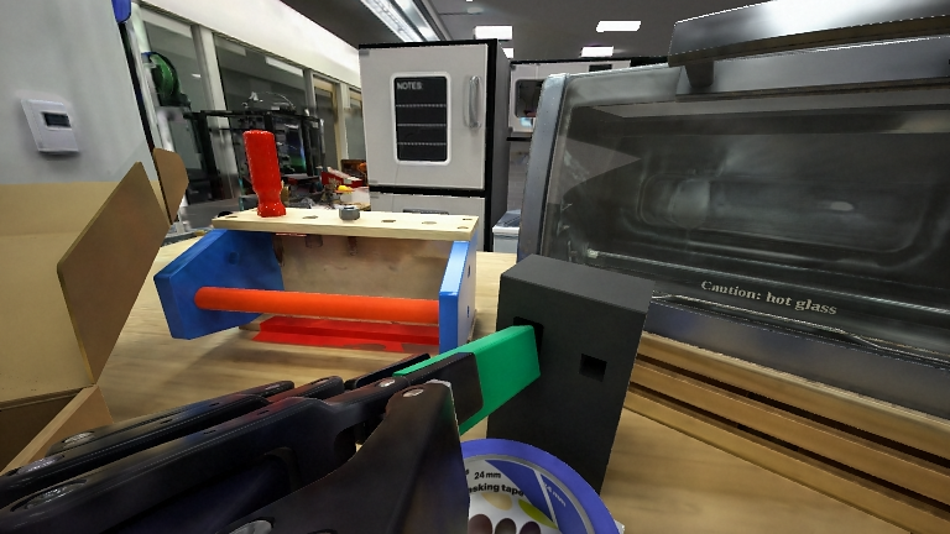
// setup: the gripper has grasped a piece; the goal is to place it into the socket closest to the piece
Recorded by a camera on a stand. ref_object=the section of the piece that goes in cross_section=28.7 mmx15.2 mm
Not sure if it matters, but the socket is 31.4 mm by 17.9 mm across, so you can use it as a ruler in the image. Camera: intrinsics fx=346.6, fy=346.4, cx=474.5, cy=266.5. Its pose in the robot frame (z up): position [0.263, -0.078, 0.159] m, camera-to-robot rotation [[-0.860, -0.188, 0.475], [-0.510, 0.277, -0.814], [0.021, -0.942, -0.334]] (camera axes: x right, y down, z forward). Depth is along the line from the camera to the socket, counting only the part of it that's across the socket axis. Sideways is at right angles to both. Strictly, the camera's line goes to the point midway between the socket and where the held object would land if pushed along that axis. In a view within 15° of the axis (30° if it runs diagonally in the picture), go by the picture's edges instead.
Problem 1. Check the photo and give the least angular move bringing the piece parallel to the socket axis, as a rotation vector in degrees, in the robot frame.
[-13, 0, 5]

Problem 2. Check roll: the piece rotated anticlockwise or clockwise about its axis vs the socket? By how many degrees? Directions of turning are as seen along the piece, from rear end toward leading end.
21° anticlockwise

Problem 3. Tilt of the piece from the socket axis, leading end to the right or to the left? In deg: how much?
10° right

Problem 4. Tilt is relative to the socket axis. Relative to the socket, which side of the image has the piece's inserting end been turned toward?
Right

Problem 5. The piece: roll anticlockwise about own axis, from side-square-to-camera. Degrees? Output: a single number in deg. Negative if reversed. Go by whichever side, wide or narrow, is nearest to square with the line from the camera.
-25

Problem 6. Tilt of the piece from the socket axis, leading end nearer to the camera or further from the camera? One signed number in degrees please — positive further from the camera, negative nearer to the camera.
9

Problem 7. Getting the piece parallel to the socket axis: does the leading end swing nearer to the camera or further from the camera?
Nearer

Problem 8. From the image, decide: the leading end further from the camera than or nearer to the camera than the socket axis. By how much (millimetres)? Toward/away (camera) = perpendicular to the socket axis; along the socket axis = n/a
1.3 mm further

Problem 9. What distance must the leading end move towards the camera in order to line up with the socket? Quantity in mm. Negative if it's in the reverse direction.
1.3
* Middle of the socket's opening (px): x=525, y=344
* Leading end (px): x=524, y=351
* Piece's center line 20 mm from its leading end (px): x=507, y=360
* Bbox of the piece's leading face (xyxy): [509, 325, 540, 377]
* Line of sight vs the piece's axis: 30°
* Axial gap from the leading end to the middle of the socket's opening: 3.6 mm
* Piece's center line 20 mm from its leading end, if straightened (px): x=509, y=369
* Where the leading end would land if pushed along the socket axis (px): x=527, y=348
